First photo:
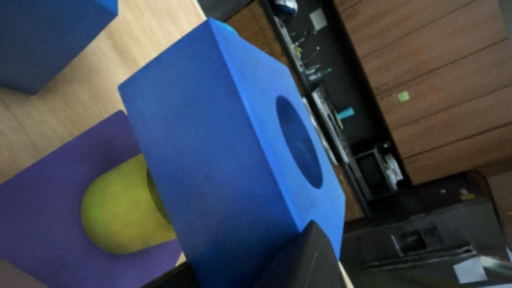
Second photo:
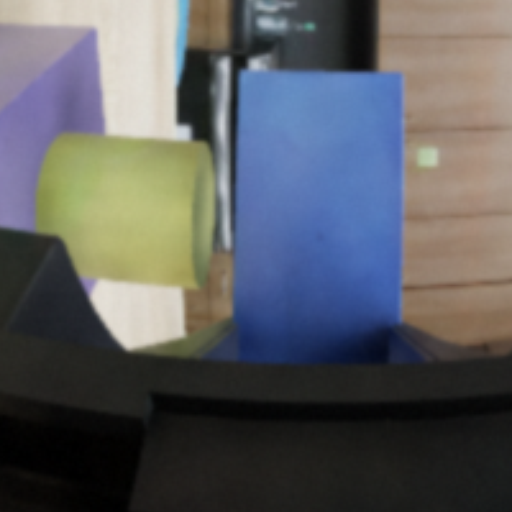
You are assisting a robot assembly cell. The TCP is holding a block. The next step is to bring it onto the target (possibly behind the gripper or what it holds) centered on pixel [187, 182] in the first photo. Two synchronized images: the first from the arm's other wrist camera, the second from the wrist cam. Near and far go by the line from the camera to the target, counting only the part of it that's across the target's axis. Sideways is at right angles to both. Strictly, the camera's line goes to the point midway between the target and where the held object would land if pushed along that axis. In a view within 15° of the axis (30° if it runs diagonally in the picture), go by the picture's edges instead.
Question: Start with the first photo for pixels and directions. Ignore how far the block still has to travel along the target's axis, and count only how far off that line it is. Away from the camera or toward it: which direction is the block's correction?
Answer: Toward the camera.
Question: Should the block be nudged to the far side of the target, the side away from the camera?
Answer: No
